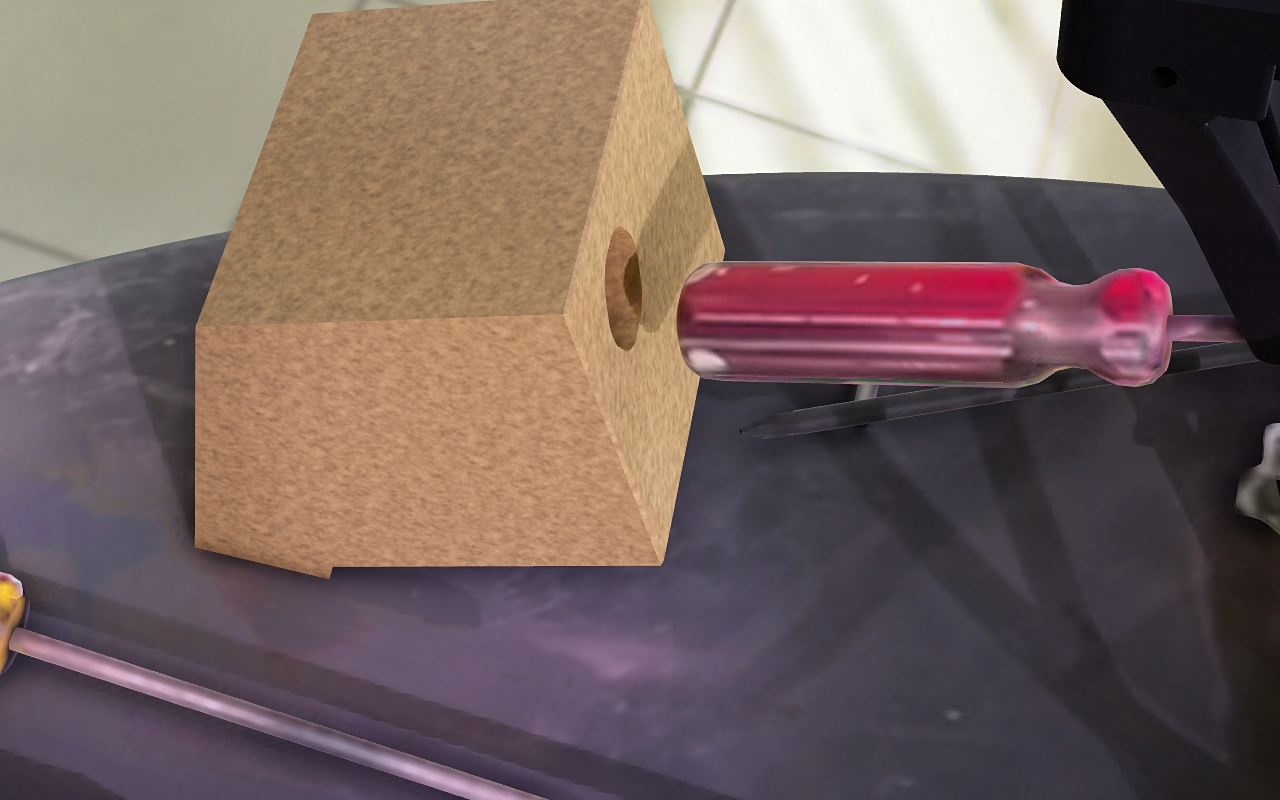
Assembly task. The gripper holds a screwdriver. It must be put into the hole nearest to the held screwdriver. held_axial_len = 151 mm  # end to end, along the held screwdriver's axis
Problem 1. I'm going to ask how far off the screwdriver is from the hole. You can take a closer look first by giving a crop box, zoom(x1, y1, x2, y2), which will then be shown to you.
zoom(490, 10, 1150, 670)
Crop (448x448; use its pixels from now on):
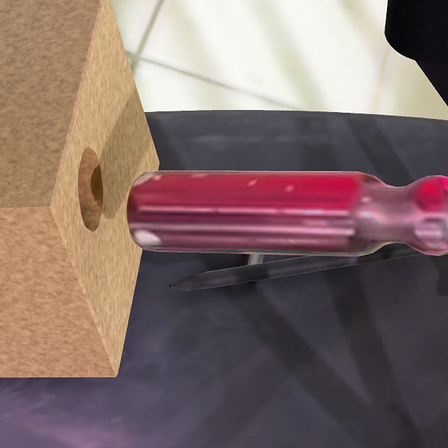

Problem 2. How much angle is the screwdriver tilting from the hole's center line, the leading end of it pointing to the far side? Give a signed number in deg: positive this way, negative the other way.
5
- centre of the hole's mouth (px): (90, 189)
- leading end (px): (131, 210)
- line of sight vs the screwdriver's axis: 69°
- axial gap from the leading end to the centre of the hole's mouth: 8.2 mm
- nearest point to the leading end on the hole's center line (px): (128, 188)
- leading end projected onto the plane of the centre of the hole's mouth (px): (93, 212)
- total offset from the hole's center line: 5.0 mm
